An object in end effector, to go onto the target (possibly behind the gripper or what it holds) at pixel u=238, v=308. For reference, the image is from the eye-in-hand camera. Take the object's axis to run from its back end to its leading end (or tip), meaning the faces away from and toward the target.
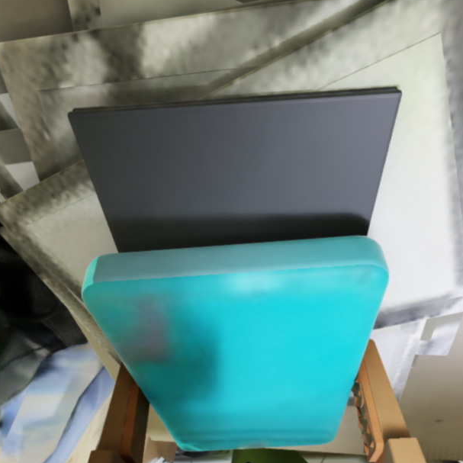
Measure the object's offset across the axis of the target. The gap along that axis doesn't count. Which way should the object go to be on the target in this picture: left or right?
left
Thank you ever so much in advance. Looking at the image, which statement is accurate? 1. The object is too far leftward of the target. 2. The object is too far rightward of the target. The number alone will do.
2
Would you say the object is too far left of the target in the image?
No
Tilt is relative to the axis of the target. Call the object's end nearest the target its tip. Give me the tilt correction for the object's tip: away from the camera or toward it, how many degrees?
Away from the camera, 3°
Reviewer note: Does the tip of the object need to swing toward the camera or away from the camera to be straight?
The tip needs to swing 3° away from the camera.
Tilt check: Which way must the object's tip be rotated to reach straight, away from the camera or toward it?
The tip must be rotated 3° away from the camera.
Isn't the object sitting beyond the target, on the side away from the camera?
Yes
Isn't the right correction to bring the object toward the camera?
Yes
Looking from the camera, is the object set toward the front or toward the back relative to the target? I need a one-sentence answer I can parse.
It is set toward the back.
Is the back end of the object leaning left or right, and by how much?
Right, 7°
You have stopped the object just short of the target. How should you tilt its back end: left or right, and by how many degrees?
Left, 7°
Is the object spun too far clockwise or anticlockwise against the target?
anticlockwise
